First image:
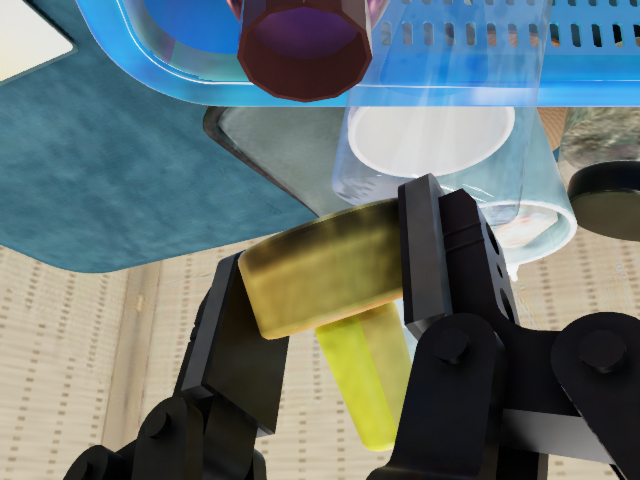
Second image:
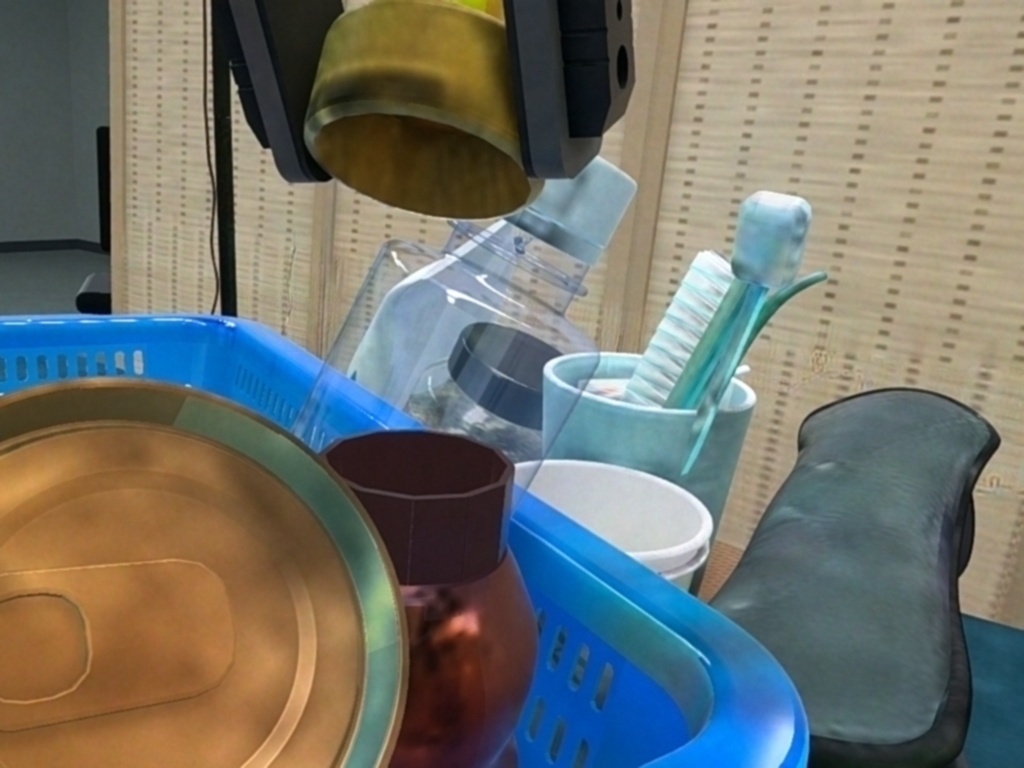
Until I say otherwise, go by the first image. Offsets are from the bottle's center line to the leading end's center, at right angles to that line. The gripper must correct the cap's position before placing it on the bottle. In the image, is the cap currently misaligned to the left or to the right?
To the right
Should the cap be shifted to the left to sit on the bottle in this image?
Yes
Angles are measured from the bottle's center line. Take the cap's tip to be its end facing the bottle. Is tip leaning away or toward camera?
toward
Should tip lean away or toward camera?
away
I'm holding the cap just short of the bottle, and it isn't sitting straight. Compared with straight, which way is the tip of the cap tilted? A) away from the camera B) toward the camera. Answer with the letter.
B
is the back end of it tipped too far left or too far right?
right
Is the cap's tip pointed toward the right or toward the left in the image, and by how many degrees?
Toward the left, 18°
